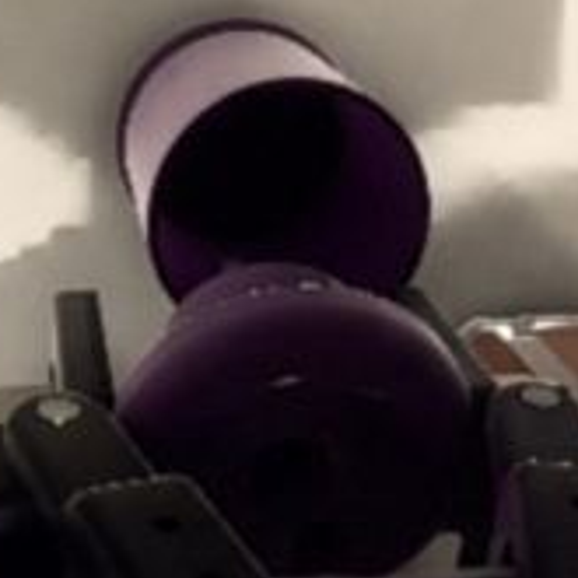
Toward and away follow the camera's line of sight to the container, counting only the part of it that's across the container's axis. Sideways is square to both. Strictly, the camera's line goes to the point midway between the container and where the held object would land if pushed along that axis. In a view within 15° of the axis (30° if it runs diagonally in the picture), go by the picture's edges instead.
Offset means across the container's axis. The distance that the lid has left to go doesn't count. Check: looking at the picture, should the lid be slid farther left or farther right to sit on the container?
Farther right
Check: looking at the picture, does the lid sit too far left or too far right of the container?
Too far left
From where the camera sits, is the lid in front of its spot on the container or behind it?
behind
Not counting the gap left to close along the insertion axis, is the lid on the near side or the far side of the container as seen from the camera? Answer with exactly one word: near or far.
far
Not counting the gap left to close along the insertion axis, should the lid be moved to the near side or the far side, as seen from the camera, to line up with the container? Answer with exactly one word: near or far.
near
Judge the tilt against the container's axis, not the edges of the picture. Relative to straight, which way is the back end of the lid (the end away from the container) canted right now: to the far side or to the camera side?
Far side
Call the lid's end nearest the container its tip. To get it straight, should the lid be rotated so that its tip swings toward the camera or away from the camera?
Away from the camera
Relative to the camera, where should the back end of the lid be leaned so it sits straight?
Toward the camera
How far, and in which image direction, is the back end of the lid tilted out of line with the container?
5.9° to the left
